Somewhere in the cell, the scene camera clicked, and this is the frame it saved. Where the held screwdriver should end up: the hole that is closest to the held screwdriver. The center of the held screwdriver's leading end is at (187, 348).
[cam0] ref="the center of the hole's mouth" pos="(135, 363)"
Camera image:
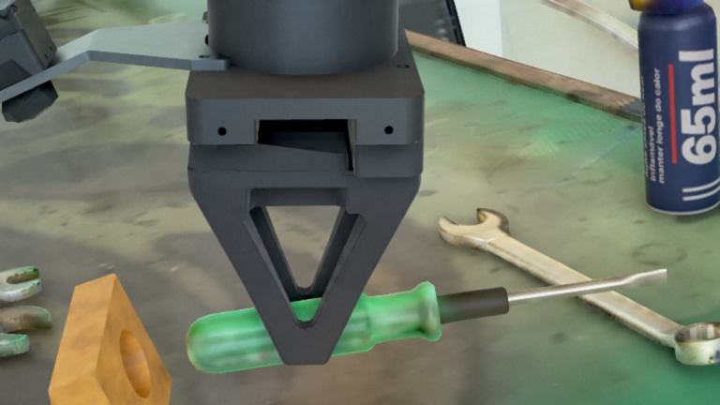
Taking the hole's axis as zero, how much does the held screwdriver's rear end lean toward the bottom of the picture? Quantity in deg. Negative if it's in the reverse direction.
+9
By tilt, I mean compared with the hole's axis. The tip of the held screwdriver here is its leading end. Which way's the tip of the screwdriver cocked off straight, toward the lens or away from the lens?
Toward
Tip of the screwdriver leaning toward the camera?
Yes
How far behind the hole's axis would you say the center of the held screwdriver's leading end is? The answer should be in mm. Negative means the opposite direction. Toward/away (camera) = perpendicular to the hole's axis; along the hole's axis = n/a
-0.3
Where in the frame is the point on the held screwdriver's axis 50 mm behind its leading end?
(338, 325)
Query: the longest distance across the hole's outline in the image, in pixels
72 px
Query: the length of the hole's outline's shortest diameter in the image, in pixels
23 px
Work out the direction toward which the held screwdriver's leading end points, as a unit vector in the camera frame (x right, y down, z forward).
[-0.99, 0.15, -0.01]
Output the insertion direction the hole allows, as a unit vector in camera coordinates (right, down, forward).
[-0.94, 0.31, 0.13]
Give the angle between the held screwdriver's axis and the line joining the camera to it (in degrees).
82°
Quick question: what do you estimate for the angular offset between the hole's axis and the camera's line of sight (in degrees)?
72°
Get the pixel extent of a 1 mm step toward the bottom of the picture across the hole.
3.0
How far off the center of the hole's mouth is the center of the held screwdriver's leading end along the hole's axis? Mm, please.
18.4 mm
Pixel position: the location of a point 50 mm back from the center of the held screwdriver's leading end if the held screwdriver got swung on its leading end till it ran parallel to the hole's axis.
(330, 301)
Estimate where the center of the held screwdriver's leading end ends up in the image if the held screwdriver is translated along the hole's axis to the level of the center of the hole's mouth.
(135, 364)
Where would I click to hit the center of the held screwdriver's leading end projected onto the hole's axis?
(187, 346)
